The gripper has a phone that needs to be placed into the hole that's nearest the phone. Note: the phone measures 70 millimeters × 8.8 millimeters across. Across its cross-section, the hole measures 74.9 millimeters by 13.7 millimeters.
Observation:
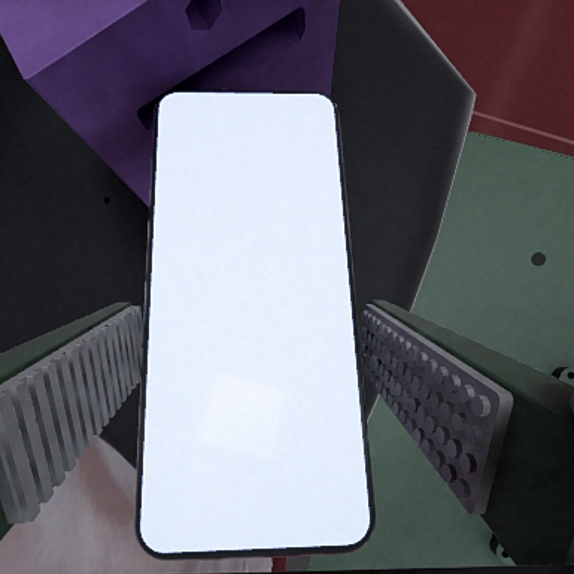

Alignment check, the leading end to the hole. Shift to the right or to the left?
left
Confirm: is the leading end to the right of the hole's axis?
yes
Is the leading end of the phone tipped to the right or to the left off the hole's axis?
right
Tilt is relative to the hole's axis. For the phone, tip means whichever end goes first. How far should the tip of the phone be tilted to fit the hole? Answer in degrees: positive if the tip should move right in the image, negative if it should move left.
-22°
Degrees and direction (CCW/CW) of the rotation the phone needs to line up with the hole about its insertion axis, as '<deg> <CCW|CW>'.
11 CCW
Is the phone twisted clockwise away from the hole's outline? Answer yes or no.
Yes
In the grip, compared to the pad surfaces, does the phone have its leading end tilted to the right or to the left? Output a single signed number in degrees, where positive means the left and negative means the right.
1
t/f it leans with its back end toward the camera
true
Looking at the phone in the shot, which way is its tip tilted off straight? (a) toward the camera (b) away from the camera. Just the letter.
b
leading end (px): (247, 97)
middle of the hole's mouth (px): (221, 73)
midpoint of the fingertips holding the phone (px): (252, 332)
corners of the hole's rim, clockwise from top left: (133, 111), (305, 3), (305, 37), (149, 134)
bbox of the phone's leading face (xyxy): [169, 87, 323, 107]
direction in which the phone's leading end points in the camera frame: [-0.03, -0.97, 0.22]
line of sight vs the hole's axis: 50 deg
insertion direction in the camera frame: [-0.47, -0.88, 0.07]
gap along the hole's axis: 14.9 mm
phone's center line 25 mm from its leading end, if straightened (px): (277, 151)
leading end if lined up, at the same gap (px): (239, 104)
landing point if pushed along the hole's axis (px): (229, 66)
